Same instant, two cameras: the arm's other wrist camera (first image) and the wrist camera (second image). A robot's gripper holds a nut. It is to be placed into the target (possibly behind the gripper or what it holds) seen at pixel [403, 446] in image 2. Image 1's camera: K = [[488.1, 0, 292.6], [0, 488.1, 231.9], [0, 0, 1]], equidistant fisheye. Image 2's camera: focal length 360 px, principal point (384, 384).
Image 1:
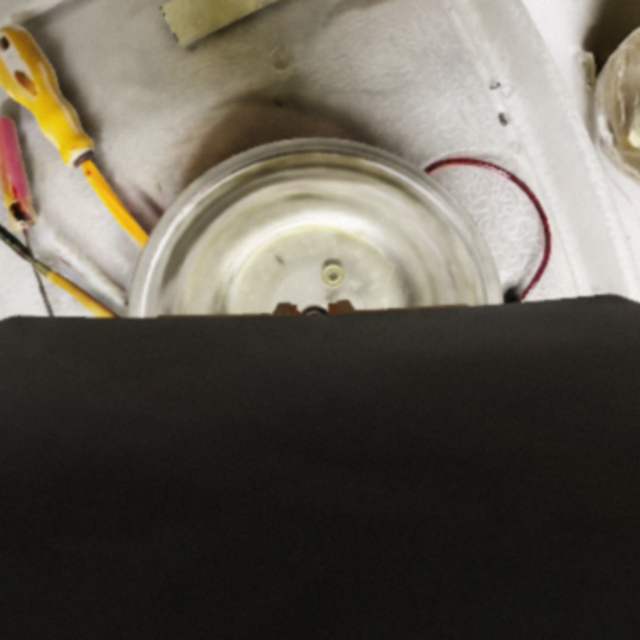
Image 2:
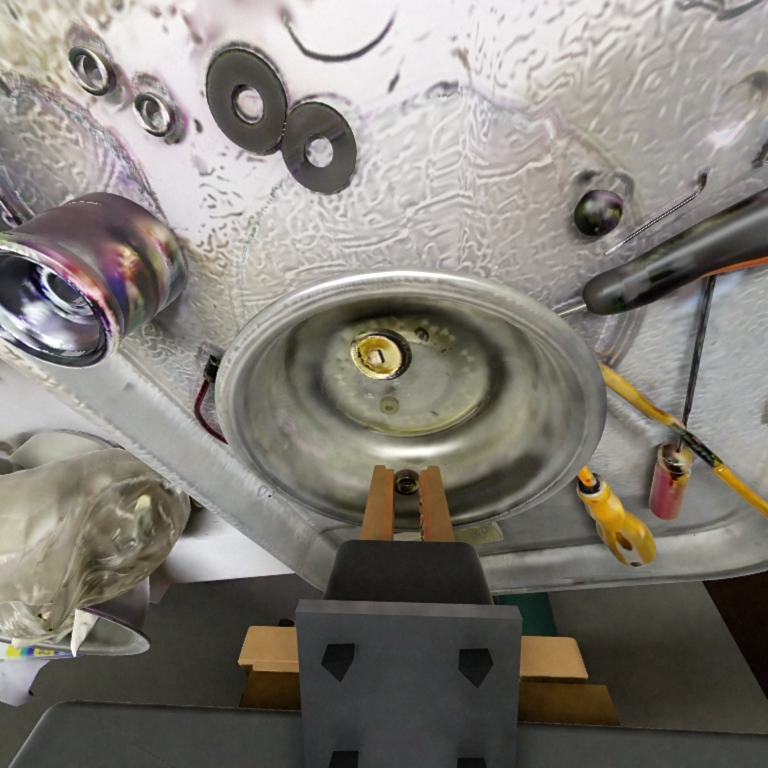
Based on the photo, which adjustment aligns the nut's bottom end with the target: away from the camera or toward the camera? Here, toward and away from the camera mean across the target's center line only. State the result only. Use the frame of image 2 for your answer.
Toward

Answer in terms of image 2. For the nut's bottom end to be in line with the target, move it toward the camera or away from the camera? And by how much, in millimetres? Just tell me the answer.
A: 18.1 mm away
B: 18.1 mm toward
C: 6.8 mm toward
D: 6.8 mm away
C

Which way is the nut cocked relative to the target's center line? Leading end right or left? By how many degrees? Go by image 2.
Left, 1 degree

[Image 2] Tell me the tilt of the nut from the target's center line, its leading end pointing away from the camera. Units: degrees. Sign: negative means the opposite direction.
8

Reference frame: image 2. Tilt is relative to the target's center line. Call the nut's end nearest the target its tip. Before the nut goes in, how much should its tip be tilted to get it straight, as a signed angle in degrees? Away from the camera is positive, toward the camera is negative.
-8°
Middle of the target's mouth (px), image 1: (318, 333)
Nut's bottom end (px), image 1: (314, 318)
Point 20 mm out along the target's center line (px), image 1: (320, 344)
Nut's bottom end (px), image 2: (406, 478)
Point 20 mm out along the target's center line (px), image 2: (402, 493)
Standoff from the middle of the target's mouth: 9.4 mm
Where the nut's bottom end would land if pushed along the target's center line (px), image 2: (407, 457)
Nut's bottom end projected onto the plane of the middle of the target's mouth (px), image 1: (313, 315)

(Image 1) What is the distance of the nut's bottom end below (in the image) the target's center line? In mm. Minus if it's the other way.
-6.8

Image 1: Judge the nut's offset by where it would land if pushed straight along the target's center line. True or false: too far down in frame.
False
